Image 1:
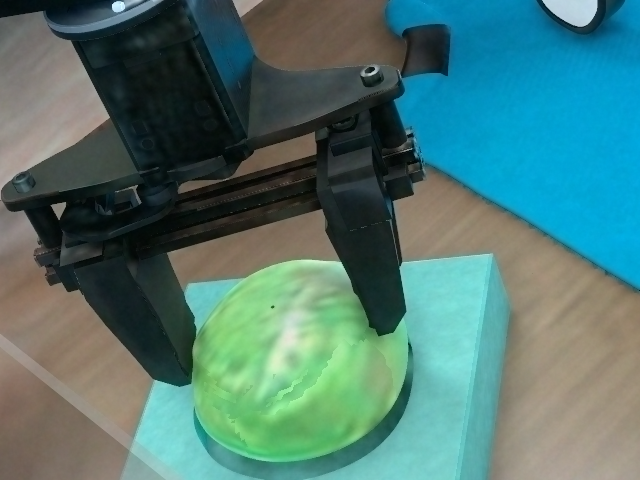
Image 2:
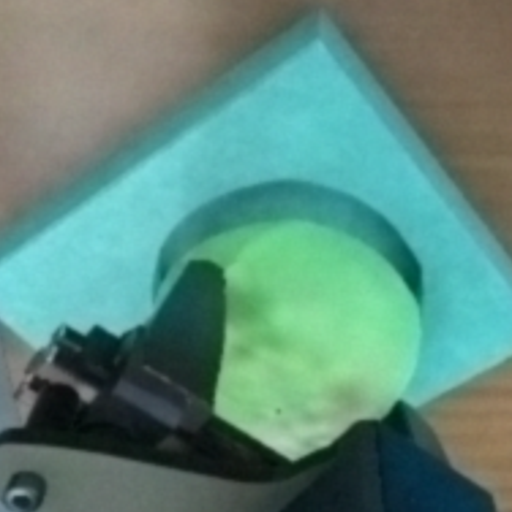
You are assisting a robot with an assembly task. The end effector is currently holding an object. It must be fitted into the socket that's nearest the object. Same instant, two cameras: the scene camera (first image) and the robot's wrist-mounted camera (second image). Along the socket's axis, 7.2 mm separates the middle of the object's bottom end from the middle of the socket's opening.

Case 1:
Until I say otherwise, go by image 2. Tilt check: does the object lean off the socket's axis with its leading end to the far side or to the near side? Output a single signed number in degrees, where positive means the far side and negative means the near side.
0
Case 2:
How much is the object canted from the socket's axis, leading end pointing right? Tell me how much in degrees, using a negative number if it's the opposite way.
1
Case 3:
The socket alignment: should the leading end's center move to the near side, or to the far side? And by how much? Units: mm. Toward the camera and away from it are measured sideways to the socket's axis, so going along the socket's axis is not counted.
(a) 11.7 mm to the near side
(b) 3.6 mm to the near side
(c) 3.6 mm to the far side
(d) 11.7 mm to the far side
b
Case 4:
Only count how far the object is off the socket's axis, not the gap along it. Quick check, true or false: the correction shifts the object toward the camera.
True
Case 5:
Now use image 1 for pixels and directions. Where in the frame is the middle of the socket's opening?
(304, 385)
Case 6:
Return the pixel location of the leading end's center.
(304, 373)
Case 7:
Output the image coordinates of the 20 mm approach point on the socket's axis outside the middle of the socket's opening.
(281, 337)
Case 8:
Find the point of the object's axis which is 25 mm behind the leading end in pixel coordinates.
(272, 312)
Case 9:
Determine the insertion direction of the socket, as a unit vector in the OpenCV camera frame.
[0.31, 0.71, 0.63]
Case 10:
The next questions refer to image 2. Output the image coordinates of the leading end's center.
(286, 331)
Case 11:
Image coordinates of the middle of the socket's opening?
(287, 301)
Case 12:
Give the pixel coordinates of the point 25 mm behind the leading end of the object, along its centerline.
(277, 402)
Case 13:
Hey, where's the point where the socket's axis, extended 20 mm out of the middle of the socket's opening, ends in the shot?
(282, 354)
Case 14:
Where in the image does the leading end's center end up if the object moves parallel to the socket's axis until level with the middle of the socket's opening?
(287, 313)
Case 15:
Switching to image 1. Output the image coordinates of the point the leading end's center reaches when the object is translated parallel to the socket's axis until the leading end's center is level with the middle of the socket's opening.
(313, 390)
